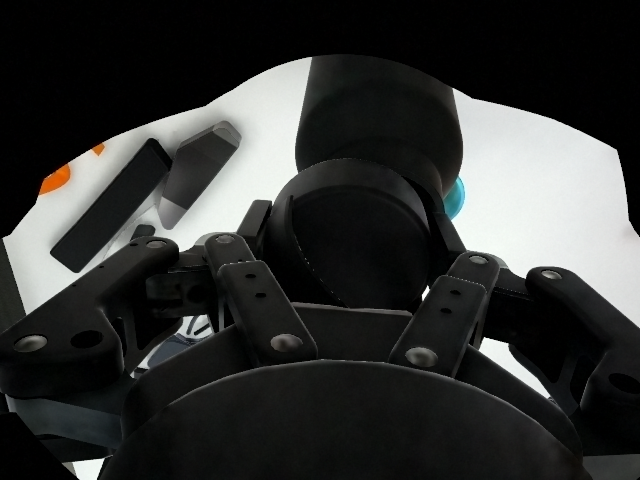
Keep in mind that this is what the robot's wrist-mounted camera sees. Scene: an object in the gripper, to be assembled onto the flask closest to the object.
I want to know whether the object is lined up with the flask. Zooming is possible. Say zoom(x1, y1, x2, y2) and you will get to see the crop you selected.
zoom(170, 100, 530, 460)
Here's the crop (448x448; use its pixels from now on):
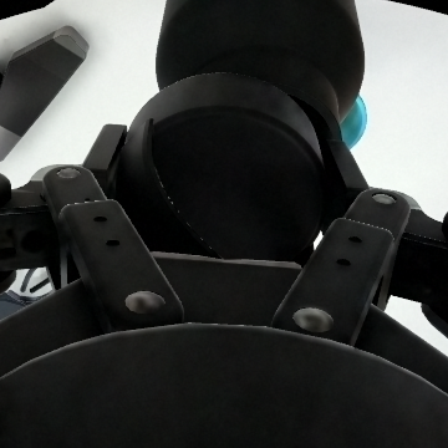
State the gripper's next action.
Swing the object's tail end 13 degrees away from the viewer, pivoting on its leading end. Move the object 11 mm to the right and 1 mm away from the viewer. Then guide it straight on.
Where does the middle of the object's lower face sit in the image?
[220, 162]
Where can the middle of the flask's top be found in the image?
[257, 148]
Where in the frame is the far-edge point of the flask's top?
[254, 203]
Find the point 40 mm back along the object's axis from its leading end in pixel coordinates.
[219, 244]
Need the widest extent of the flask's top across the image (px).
166 px
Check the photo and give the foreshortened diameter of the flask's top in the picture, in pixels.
121 px
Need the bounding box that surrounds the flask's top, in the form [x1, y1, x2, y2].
[176, 82, 342, 203]
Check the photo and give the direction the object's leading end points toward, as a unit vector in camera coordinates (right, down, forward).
[0.06, -0.53, 0.84]
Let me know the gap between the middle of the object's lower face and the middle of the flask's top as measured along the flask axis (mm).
8 mm
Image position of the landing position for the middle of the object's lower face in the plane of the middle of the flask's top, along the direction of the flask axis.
[221, 145]
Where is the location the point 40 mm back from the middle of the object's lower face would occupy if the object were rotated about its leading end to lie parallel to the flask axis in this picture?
[213, 269]
